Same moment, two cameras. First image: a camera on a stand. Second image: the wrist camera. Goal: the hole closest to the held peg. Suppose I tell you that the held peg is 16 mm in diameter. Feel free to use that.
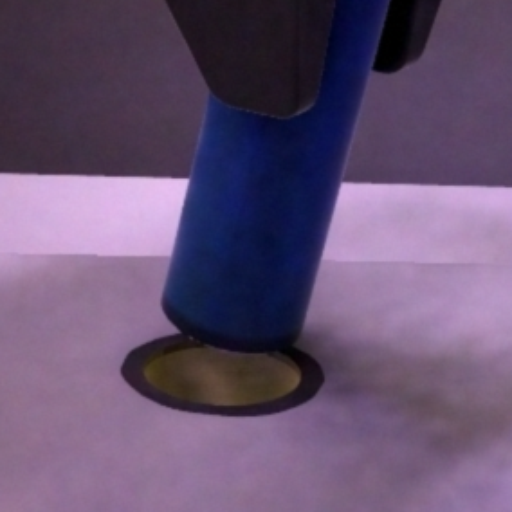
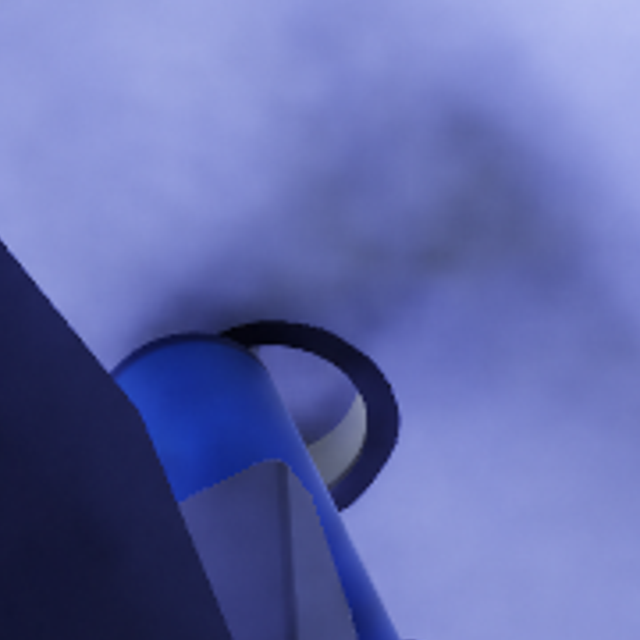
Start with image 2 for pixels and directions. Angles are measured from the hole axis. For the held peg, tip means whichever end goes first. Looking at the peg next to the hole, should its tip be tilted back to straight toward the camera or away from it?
Its tip should be tilted back toward the camera.
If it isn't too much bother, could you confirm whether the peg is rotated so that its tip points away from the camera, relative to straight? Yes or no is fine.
Yes
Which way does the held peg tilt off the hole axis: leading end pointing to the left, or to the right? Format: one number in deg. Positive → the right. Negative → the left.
-10
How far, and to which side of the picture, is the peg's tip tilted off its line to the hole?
10° to the left
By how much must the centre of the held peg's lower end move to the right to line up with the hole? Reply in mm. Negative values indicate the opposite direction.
7.1
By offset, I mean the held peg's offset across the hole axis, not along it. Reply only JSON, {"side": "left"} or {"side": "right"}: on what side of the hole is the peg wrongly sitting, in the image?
{"side": "left"}
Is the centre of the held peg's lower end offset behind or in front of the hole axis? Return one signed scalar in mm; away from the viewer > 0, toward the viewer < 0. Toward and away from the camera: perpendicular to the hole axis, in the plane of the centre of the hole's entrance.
-4.0
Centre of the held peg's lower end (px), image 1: (231, 317)
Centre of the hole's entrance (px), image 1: (222, 371)
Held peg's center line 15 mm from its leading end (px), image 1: (260, 201)
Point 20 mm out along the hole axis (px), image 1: (231, 200)
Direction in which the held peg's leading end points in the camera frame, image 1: [-0.25, 0.84, 0.48]
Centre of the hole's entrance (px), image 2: (268, 429)
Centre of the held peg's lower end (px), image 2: (184, 415)
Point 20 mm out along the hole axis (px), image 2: (280, 574)
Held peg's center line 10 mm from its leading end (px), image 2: (208, 473)
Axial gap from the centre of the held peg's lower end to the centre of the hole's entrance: 2.9 mm
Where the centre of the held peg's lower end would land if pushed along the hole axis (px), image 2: (183, 395)
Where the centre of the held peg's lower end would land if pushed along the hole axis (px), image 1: (229, 341)
